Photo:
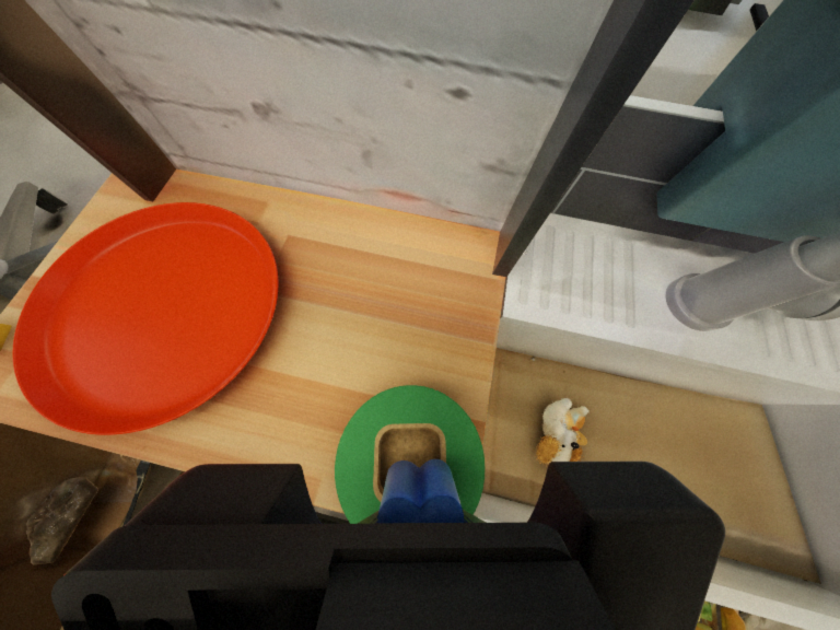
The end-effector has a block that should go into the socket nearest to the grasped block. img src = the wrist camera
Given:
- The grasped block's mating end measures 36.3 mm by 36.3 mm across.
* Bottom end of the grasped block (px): (419, 494)
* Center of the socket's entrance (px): (410, 462)
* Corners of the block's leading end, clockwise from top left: (386, 460), (450, 458), (454, 529), (387, 532)
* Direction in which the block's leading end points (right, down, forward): [-0.01, 0.16, 0.99]

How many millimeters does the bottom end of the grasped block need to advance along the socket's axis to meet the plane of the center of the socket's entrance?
Unclear from nearly end-on: probably 0 to 19 mm. A look from the side would help.
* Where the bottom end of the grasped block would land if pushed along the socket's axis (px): (419, 492)
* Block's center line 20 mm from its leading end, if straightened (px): (420, 507)

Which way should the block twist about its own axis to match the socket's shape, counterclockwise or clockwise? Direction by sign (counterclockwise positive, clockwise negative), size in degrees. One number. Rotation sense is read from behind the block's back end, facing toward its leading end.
-1

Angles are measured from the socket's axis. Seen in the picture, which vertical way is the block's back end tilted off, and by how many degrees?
Down, 10°

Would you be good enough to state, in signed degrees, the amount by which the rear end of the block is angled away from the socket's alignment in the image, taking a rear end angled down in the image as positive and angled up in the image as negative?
+10°

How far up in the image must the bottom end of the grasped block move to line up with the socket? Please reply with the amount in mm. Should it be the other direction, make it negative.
14.9

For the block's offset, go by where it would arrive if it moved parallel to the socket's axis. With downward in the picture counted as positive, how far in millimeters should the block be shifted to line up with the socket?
-14.9 mm

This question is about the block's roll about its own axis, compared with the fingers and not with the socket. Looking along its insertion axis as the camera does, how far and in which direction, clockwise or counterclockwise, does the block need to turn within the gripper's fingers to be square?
It needs to turn 2° clockwise in the fingers.

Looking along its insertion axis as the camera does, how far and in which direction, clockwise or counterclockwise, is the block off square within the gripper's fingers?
It's 2° counterclockwise off square in the fingers.
